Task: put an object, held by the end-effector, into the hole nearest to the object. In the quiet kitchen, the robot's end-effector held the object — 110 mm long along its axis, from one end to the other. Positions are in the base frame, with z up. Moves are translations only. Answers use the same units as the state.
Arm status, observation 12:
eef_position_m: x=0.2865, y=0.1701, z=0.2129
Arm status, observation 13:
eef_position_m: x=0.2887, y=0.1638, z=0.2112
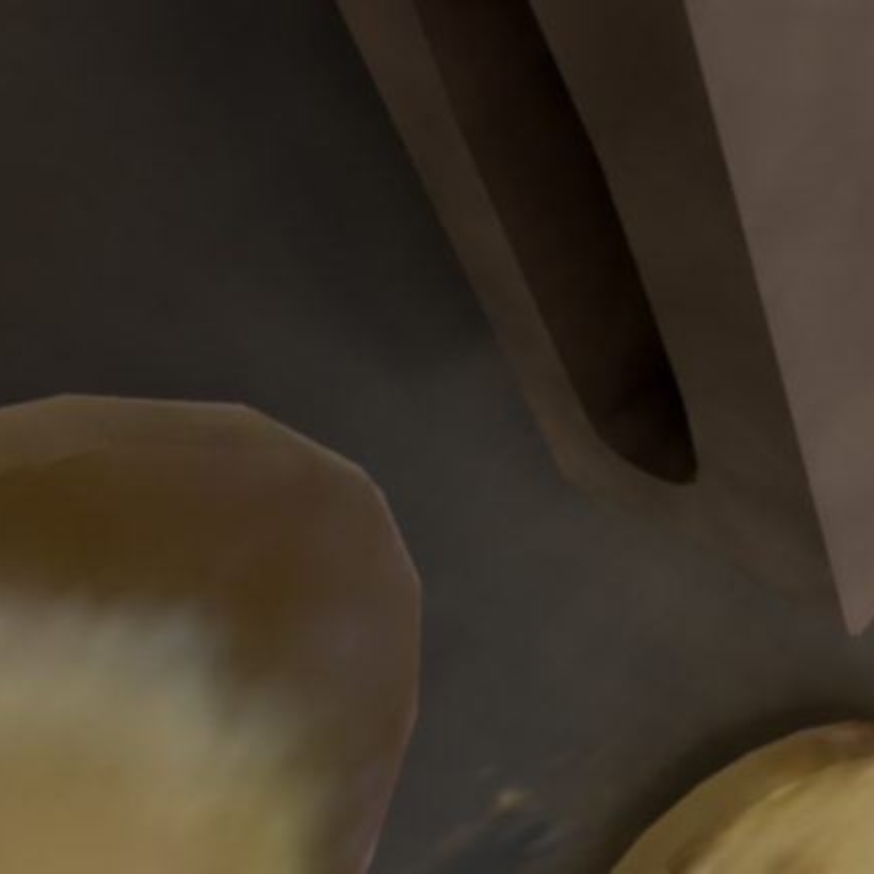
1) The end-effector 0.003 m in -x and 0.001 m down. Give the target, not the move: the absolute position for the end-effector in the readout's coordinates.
x=0.2857, y=0.1638, z=0.2102
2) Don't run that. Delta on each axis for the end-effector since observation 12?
x=0.0022, y=-0.0063, z=-0.0017
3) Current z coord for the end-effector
0.2112
